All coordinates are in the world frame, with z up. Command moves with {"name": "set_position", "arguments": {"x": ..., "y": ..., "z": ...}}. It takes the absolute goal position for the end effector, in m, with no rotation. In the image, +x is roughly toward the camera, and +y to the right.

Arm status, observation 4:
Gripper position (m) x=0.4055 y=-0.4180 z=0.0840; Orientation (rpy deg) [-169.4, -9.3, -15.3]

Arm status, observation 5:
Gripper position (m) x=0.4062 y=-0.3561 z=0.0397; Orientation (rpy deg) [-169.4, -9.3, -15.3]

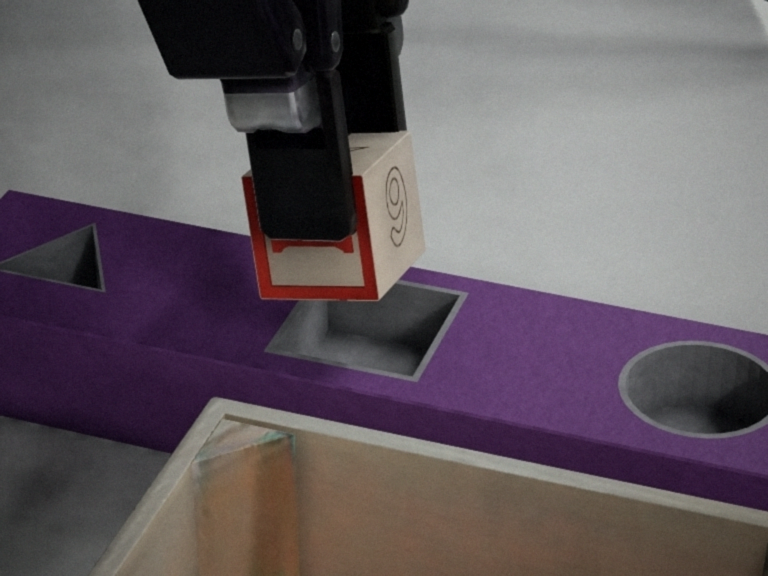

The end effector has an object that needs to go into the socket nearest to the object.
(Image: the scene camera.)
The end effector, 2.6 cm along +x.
{"name": "set_position", "arguments": {"x": 0.4322, "y": -0.3561, "z": 0.0397}}
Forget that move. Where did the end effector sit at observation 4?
x=0.4055 y=-0.4180 z=0.0840
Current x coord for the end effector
0.4062
